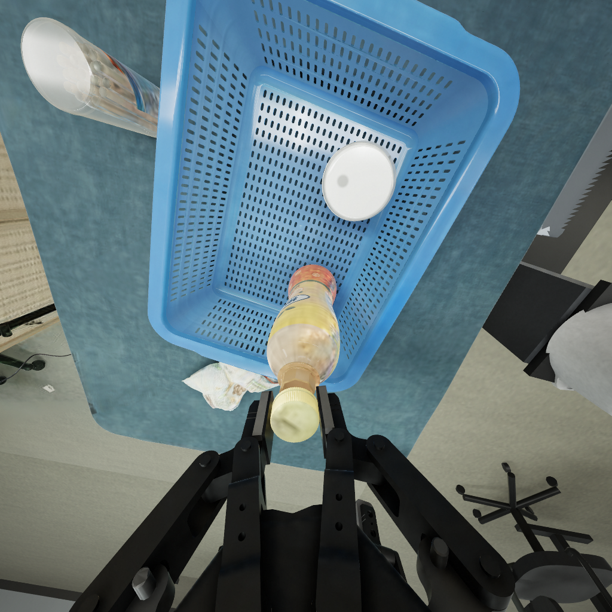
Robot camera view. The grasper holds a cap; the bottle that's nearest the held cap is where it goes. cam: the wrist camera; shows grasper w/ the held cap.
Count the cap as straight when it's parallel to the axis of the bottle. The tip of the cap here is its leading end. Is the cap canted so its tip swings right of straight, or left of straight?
Left
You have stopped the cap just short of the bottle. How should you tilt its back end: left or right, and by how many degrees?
Left, 4.1°
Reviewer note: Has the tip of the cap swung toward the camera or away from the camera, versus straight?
The tip has swung 14.4° away from the camera.
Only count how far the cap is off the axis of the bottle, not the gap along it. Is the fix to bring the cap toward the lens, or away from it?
Toward the lens, 2 mm.
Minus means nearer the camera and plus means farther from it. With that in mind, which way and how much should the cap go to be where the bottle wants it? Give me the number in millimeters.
-2 mm
